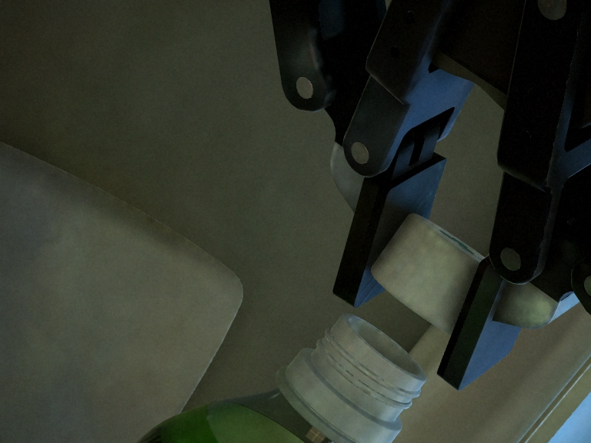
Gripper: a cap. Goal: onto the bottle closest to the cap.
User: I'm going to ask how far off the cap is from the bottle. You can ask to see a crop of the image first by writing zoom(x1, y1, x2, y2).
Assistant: zoom(300, 180, 550, 430)
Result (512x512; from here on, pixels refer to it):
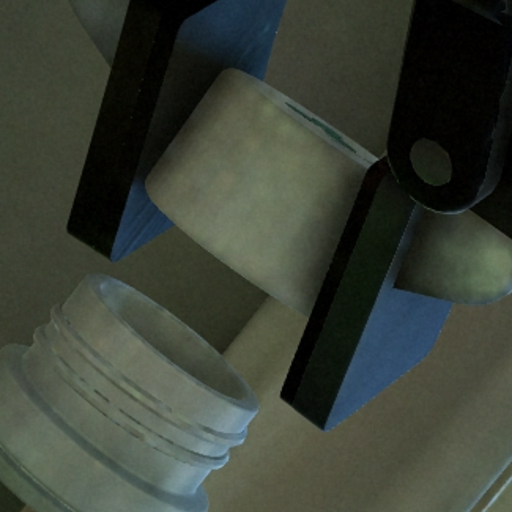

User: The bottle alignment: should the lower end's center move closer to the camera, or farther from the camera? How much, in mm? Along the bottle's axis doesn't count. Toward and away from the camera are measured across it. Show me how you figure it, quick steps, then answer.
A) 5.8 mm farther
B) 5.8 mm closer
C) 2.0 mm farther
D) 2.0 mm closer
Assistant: Lower end at (247, 261), bottle at (174, 339)
Gap along the axis ≈ 12.1 mm
Pushed straight on, it lands at (183, 343)
Its miss has a component of 3.3 px farther from the camera
Scale that way ≈ 1.67 px/mm
Offset = 3.3 / 1.67 = 2.0 mm
Answer: D

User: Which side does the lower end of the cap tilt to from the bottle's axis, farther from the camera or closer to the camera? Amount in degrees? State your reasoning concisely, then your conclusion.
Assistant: Lower end at (247, 261)
10 mm back along its center line: (297, 189)
If it were straight, that would be at (301, 192)
The difference has a component of 0.3 px farther from the camera
At about 1.03 px/mm, that's 0.3 / 1.03 = 0.3 mm
Its tail end leans asin(0.3 / 10) = 2° that way, so its lower end points closer to the camera
Answer: 2 deg closer
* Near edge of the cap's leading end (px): (237, 274)
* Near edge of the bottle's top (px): (160, 357)
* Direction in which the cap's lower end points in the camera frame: [-0.56, 0.82, 0.13]
